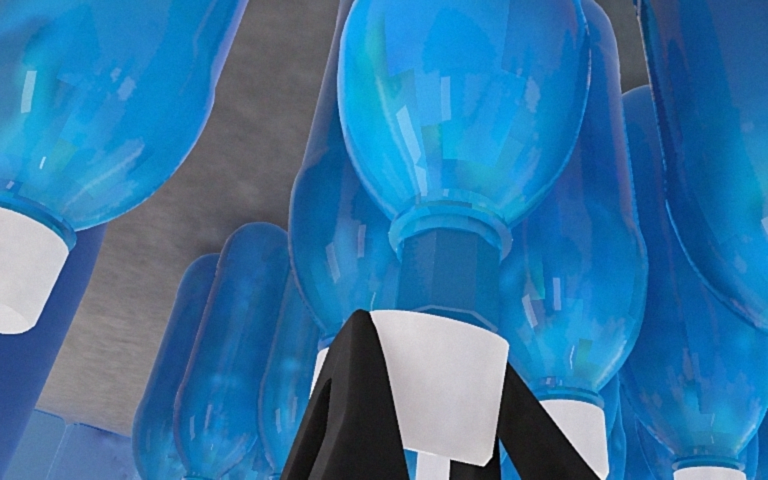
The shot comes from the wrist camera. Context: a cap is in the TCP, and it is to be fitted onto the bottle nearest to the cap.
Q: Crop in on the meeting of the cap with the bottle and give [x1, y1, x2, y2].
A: [240, 130, 590, 480]
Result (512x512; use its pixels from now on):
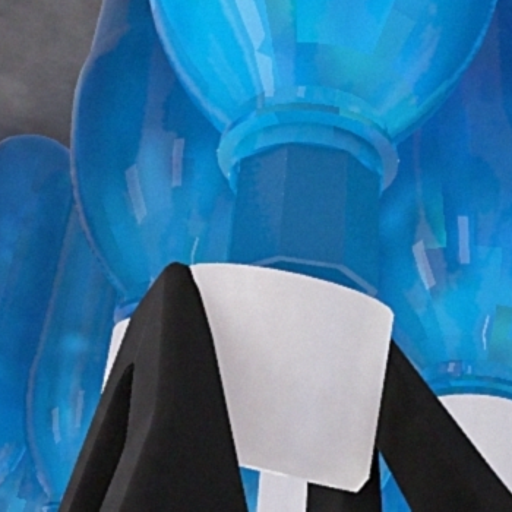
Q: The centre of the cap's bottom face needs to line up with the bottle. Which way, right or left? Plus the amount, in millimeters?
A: Right, 1.7 mm
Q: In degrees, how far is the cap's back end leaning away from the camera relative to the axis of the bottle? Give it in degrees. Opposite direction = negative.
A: 13
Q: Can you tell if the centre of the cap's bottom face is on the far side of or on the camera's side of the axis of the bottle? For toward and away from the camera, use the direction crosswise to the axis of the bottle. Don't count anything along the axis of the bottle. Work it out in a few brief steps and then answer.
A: Leading end at [286, 295], bottle at [297, 293]
Gap along the axis ≈ 6.7 mm
Pushed straight on, it lands at [289, 254]
Its miss has a component of 37.9 px towards the camera
Scale that way ≈ 2.88 px/mm
Offset = 37.9 / 2.88 = 13.2 mm
Answer: Camera's side
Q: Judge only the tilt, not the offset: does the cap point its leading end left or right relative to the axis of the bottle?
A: Right
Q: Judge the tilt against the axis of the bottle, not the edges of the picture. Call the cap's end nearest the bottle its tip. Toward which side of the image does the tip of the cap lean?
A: Right
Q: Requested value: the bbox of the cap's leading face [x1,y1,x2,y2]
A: [181, 263, 393, 324]
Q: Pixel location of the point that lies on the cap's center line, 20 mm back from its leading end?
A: [258, 437]
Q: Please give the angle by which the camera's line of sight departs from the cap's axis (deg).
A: 79°
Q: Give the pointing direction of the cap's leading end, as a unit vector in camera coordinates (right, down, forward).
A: [0.22, -0.92, 0.32]
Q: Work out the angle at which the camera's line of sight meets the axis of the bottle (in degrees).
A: 65°
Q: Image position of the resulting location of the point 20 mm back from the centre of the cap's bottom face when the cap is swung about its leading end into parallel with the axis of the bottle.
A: [275, 434]
